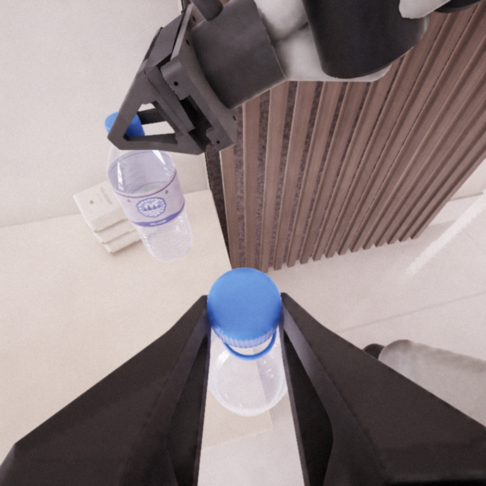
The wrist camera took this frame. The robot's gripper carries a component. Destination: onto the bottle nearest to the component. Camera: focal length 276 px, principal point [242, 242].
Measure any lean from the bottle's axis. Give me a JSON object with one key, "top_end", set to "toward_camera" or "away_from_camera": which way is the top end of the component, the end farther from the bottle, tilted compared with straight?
{"top_end": "toward_camera"}
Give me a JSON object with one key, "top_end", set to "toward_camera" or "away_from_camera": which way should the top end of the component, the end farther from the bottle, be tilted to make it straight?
{"top_end": "away_from_camera"}
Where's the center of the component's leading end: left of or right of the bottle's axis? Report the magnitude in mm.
Left, 2 mm
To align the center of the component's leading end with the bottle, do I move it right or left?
Right
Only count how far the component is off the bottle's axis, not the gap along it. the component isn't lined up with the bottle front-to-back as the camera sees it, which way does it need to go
back, away from the camera
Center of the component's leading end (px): [244, 310]
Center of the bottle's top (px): [248, 322]
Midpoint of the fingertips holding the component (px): [244, 305]
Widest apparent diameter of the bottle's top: 52 px
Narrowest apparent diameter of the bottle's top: 51 px
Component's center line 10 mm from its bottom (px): [244, 303]
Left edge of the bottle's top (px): [222, 322]
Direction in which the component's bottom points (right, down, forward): [0.01, 0.51, 0.86]
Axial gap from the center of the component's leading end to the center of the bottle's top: 24 mm
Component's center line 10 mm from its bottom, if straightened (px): [244, 301]
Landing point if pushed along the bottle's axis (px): [244, 328]
